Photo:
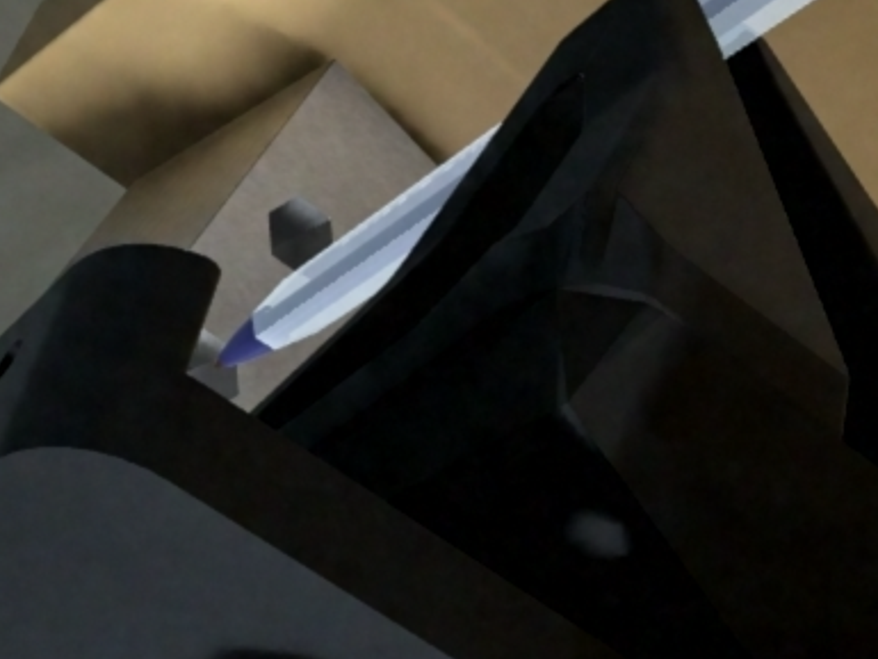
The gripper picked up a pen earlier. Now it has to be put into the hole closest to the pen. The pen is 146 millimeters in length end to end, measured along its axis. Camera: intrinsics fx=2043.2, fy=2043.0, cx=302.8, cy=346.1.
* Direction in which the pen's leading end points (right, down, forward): [-0.53, 0.35, 0.77]
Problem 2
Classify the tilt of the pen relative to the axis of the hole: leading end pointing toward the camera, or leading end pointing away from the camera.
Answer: Toward
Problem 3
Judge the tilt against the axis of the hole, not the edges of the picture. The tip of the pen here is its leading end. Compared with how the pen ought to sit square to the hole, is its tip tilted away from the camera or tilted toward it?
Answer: Toward it
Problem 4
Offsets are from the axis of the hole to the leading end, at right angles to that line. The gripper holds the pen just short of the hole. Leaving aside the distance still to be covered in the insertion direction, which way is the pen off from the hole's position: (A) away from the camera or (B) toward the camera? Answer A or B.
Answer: B
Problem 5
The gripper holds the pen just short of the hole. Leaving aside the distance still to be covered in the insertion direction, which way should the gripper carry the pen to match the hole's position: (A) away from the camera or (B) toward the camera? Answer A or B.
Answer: A
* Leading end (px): (216, 365)
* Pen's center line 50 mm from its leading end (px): (455, 198)
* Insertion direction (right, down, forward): [-0.54, 0.23, 0.81]
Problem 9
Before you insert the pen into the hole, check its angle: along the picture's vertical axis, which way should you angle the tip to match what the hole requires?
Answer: Up
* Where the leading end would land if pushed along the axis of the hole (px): (189, 376)
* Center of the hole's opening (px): (203, 371)
